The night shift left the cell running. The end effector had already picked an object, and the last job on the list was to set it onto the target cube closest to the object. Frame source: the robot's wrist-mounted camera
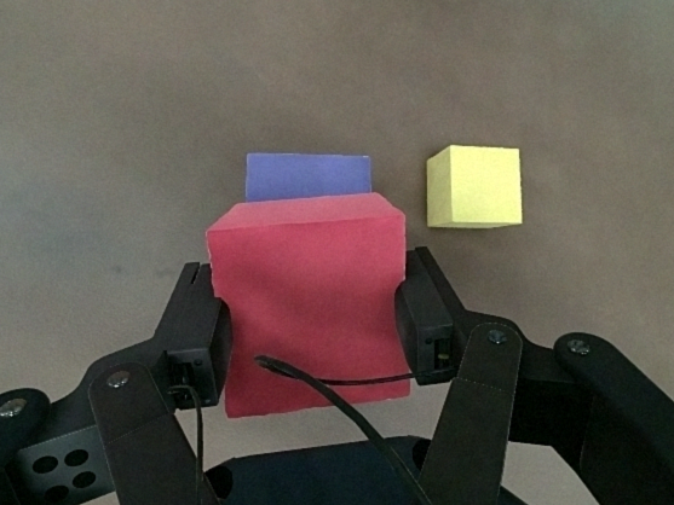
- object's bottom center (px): (312, 263)
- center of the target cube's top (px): (309, 216)
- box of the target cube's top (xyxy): [241, 149, 371, 282]
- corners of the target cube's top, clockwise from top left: (246, 149), (371, 155), (371, 281), (241, 282)
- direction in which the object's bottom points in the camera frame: [-0.12, -0.16, 0.98]
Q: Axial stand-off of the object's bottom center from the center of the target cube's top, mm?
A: Unclear when looking along the axis: about 7 to 28 mm. A side view would help.
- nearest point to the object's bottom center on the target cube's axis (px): (310, 214)
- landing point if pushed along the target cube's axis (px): (311, 262)
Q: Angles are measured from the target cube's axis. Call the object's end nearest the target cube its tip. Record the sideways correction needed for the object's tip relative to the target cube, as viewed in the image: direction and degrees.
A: Left, 3°
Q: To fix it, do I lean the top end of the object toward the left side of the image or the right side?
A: Right side
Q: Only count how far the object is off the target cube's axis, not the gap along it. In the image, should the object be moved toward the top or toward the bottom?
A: Top
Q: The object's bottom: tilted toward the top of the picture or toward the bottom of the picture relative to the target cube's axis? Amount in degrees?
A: up, 16 degrees
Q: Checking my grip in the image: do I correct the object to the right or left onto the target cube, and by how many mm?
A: Left, 1.3 mm
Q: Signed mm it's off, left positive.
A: -1.3 mm
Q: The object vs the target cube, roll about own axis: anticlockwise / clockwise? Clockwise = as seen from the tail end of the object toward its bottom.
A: anticlockwise
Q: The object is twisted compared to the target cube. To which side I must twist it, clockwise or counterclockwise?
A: Clockwise
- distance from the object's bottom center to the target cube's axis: 21.5 mm
